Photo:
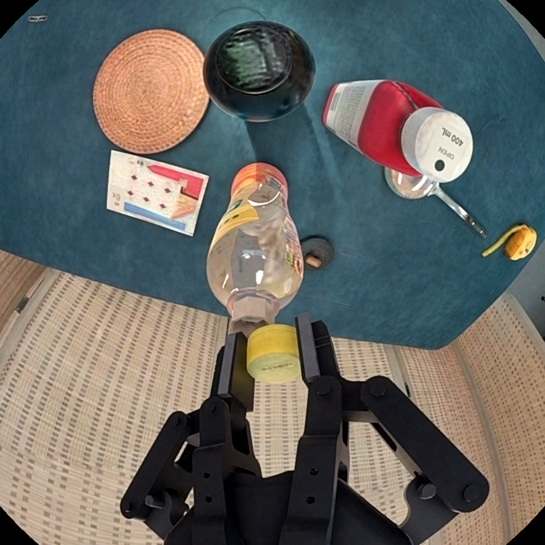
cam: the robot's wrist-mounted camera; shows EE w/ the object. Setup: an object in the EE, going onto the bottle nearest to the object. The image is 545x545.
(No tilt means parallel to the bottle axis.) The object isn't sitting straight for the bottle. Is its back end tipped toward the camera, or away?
Toward
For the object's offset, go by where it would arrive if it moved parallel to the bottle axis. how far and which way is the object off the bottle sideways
13.2 mm right
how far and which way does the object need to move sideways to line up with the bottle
13.2 mm left
